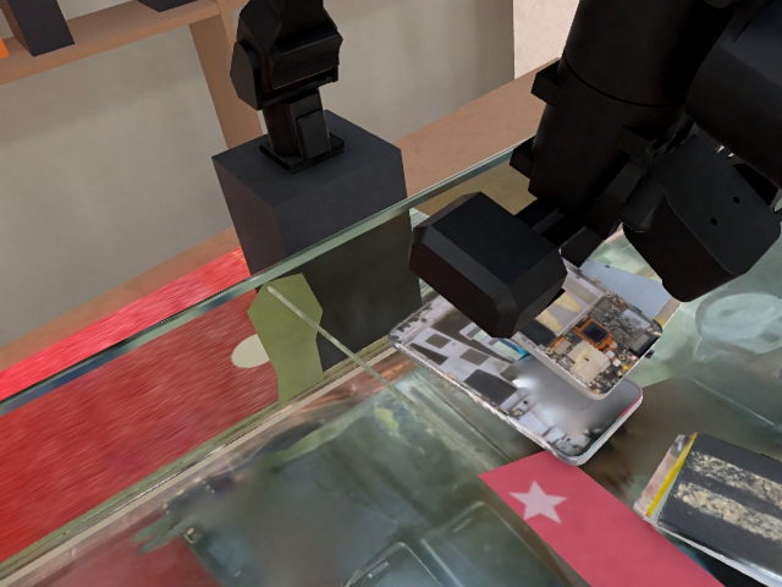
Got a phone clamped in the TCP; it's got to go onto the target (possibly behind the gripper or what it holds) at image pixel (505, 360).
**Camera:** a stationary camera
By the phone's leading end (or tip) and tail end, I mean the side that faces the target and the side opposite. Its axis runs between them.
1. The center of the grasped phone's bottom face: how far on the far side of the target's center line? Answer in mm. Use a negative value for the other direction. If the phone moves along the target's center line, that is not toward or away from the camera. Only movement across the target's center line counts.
22.0

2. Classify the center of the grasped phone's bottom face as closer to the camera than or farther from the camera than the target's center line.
Farther

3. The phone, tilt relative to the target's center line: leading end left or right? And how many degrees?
Left, 13°

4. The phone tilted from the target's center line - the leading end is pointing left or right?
Left

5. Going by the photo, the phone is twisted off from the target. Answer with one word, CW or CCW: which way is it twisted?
CCW

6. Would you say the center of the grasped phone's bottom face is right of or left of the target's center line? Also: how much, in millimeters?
Right, 16.3 mm

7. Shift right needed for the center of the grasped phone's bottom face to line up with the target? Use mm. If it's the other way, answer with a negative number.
-16.3

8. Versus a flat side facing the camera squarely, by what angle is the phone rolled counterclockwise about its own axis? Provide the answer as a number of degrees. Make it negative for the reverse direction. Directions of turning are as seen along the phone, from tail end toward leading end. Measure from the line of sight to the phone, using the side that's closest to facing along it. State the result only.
-23

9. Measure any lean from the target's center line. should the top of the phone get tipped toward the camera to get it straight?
no
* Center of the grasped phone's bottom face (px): (532, 296)
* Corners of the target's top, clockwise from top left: (381, 334), (452, 283), (651, 389), (578, 465)
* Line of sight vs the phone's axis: 42°
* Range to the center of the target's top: 41.6 cm
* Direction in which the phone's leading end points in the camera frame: [-0.07, 0.64, 0.77]
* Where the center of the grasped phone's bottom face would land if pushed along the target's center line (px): (532, 334)
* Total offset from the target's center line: 27.4 mm
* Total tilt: 16°
